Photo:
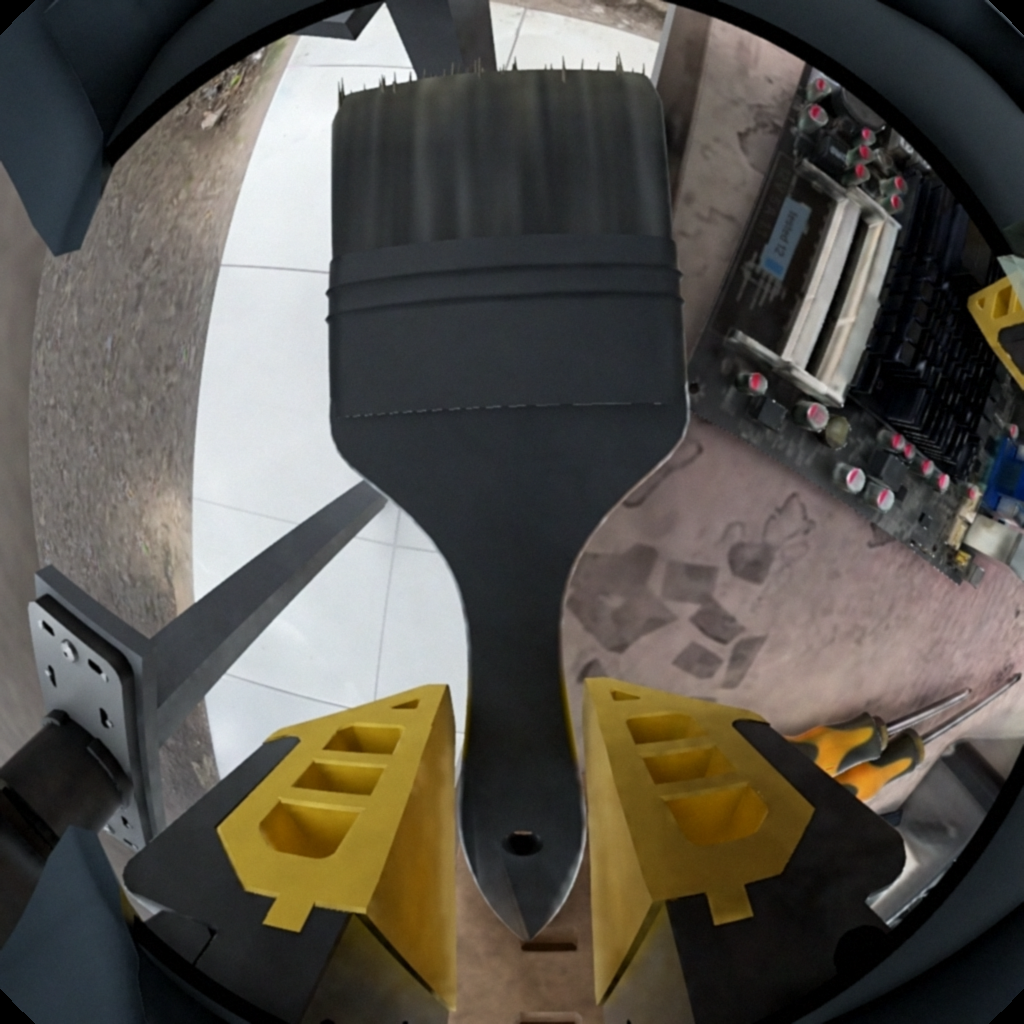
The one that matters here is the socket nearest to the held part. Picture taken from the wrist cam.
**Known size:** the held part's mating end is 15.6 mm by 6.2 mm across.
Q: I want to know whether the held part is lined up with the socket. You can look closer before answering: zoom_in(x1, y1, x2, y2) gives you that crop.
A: zoom_in(440, 800, 610, 970)
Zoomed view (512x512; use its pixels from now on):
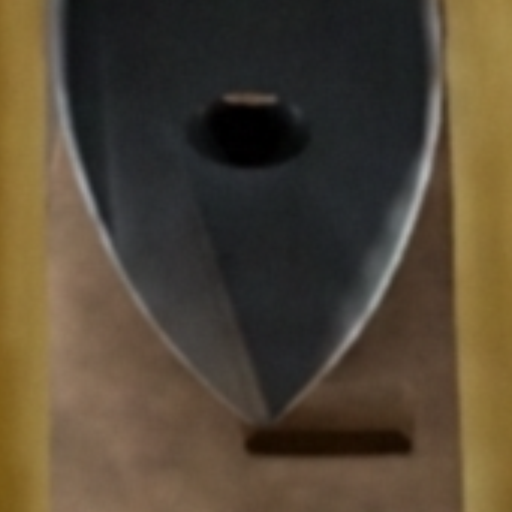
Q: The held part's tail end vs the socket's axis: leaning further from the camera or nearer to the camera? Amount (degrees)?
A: further, 7°
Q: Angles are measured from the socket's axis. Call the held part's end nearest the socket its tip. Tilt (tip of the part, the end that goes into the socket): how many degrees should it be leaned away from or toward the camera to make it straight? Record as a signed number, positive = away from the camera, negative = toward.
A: 7°
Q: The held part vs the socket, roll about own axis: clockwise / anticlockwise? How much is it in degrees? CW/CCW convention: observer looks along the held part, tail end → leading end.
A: anticlockwise, 1°
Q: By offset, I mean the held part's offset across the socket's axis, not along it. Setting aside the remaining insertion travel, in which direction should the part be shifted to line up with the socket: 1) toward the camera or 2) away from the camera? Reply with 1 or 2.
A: 2
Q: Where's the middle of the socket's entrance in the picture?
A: x=329, y=419
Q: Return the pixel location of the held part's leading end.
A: x=262, y=409
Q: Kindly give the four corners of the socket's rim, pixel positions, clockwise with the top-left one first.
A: x=240, y=381, x=420, y=380, x=422, y=454, x=235, y=455
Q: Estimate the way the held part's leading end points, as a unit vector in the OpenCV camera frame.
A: [0.04, 0.99, 0.17]
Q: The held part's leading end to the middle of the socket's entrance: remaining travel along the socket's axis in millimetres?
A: 5.1 mm
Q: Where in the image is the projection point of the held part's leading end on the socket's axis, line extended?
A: x=330, y=401
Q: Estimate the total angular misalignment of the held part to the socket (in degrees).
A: 7°
